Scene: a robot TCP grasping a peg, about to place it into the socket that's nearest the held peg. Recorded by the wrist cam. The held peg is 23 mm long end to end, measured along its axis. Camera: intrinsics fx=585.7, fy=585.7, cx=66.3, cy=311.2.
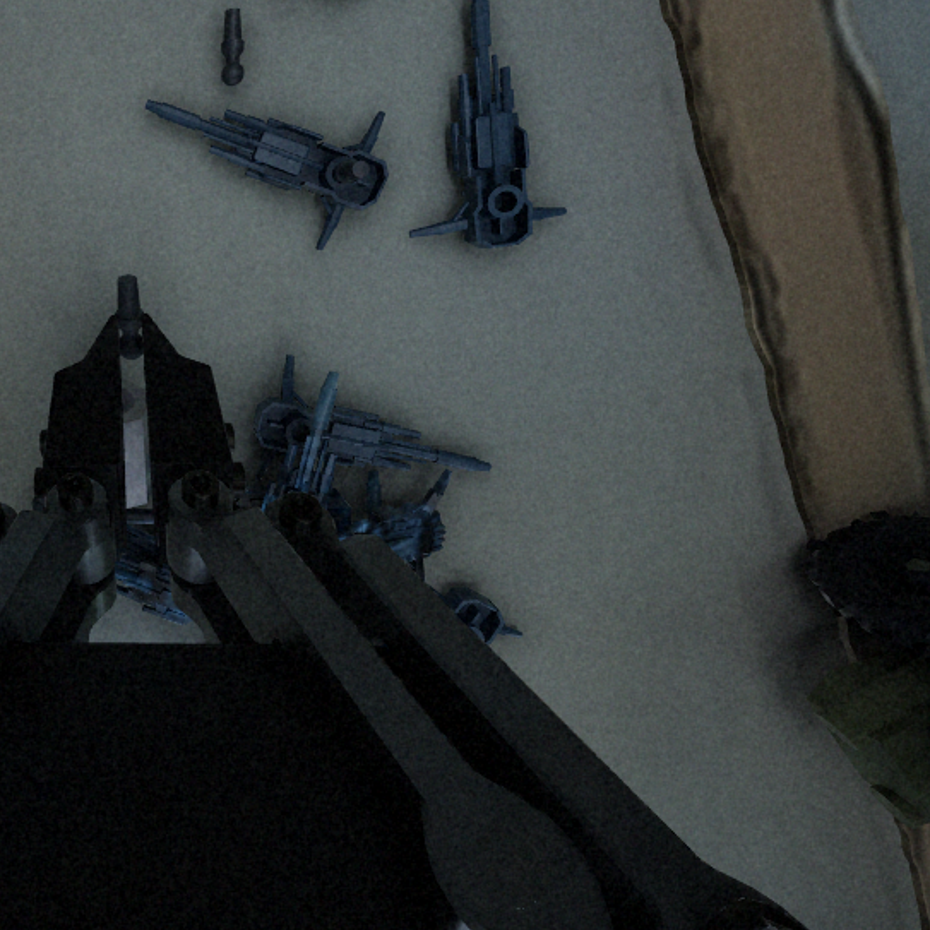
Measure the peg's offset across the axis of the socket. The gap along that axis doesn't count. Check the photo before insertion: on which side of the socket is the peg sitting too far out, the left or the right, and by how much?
The right, 6 mm
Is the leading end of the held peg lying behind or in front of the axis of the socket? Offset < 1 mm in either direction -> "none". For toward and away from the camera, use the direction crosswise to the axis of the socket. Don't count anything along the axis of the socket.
in front
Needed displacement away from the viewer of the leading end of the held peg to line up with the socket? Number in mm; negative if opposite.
3
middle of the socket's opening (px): (111, 401)
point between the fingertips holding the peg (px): (129, 318)
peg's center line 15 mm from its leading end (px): (129, 307)
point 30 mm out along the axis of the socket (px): (103, 309)
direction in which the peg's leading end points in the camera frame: [0.11, 0.87, 0.49]
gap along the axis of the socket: 17 mm
